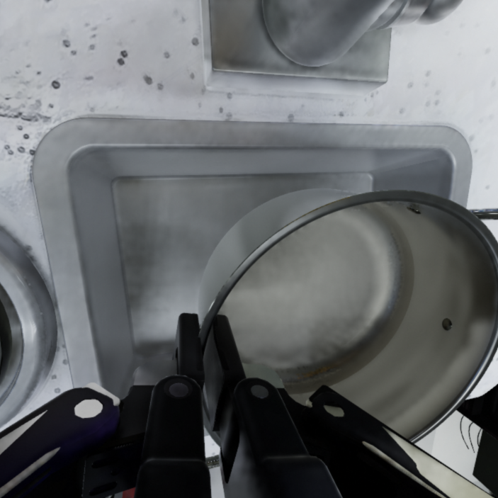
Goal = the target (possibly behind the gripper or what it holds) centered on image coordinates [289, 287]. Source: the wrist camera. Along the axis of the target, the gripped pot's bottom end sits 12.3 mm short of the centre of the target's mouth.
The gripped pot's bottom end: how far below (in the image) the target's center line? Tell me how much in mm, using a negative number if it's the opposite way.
-0.1

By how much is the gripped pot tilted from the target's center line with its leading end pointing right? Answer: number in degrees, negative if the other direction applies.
+2.7

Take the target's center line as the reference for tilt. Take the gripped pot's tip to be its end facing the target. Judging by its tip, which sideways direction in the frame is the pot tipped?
Right

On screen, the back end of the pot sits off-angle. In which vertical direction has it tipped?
Down

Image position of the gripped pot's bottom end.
[301, 292]

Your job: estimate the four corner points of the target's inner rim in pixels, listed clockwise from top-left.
[62, 147], [458, 148], [428, 372], [110, 435]

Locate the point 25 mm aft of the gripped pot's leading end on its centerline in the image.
[320, 314]

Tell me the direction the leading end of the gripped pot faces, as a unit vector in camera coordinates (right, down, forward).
[-0.19, -0.37, 0.91]

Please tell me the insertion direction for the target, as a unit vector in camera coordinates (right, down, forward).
[-0.24, -0.23, 0.94]

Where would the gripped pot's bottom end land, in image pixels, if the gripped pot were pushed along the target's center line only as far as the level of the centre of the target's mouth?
[292, 286]
